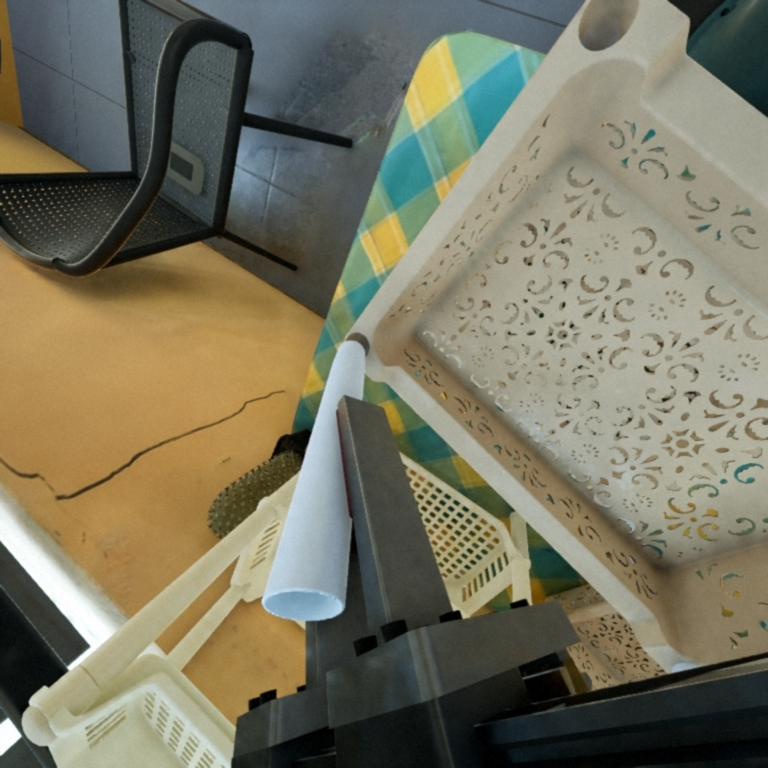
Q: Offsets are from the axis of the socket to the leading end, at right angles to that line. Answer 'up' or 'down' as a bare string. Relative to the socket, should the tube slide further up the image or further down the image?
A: up

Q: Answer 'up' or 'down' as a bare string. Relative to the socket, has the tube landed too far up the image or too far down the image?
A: down

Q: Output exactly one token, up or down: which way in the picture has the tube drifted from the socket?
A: down

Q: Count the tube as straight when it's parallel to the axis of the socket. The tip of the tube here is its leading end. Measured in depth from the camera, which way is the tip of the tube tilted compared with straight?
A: Away from the camera

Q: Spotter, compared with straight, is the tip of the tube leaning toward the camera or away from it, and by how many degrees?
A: Away from the camera, 16°

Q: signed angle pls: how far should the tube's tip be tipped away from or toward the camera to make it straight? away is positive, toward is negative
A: -16°

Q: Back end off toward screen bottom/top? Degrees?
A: Toward screen bottom, 23°

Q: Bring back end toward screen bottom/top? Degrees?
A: Toward screen top, 23°
